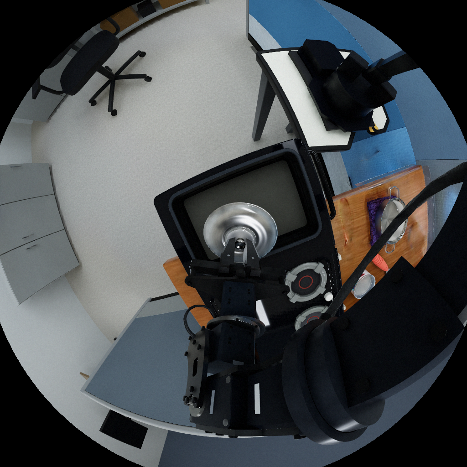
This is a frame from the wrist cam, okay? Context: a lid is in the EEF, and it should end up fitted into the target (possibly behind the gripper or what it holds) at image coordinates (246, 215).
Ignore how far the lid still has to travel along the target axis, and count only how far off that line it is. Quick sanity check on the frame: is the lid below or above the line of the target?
Below

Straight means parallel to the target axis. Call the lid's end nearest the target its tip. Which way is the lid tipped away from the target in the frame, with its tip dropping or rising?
rising

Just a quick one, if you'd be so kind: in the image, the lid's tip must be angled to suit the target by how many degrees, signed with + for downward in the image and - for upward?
+20°

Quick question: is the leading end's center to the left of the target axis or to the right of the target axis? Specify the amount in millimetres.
8.2 mm left

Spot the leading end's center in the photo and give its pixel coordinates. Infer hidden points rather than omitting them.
[240, 235]

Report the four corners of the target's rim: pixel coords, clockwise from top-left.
[168, 200], [294, 148], [321, 232], [203, 275]

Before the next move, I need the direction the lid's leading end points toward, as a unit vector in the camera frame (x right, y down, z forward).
[0.05, -0.58, 0.81]

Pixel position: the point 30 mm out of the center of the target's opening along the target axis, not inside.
[246, 218]

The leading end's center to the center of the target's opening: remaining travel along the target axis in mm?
Hard to tell from nearly end-on: probably 35 to 62 mm. A look from the side would help.

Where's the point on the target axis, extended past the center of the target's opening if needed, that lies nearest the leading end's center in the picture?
[247, 221]

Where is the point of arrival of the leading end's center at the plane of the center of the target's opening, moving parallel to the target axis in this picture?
[241, 227]

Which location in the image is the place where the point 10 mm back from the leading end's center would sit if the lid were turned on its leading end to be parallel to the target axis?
[240, 238]
